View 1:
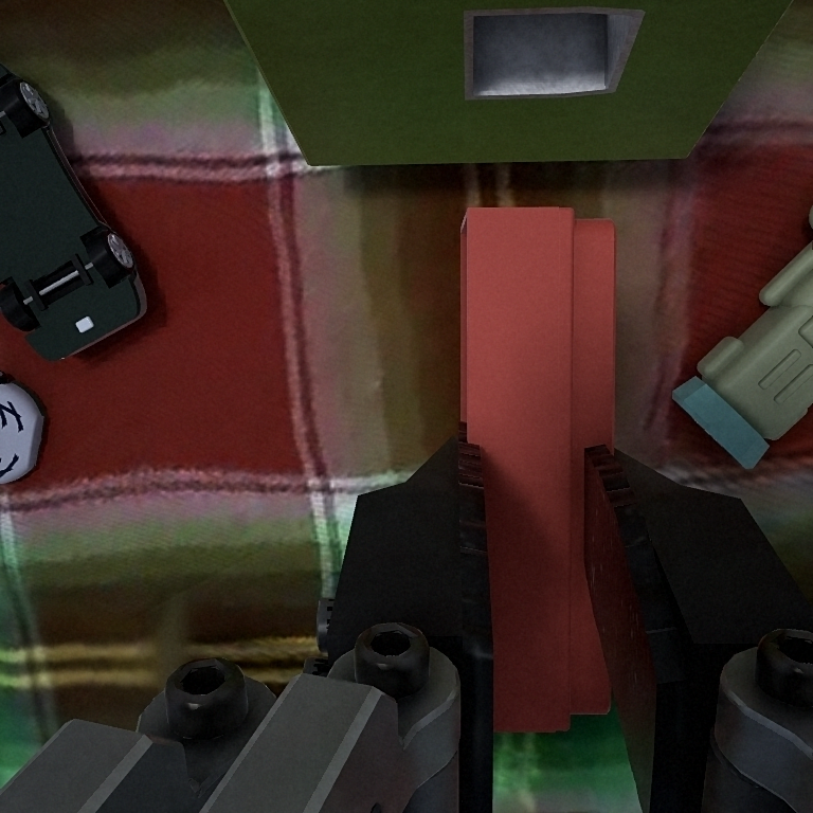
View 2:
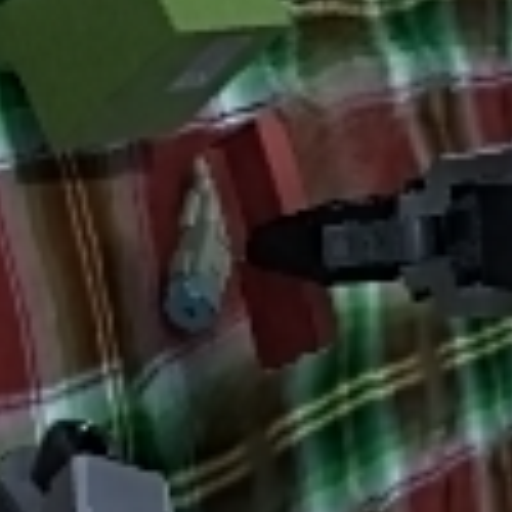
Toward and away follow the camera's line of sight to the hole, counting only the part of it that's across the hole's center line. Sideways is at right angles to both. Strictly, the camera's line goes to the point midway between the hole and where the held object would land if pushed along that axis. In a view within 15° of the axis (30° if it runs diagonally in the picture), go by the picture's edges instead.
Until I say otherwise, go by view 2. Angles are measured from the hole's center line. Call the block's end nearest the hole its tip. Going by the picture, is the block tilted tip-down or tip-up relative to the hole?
tip-up
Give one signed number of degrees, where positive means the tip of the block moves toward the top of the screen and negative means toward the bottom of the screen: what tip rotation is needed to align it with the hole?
-8
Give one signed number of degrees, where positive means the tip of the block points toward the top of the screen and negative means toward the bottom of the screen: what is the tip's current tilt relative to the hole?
8
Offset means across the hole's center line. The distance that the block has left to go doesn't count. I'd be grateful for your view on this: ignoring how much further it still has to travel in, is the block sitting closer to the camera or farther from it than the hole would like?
closer
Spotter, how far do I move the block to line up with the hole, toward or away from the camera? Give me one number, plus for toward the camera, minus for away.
-2.6 mm
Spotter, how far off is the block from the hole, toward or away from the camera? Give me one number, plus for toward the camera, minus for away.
+2.6 mm
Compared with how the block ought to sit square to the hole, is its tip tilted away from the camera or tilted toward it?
Toward it
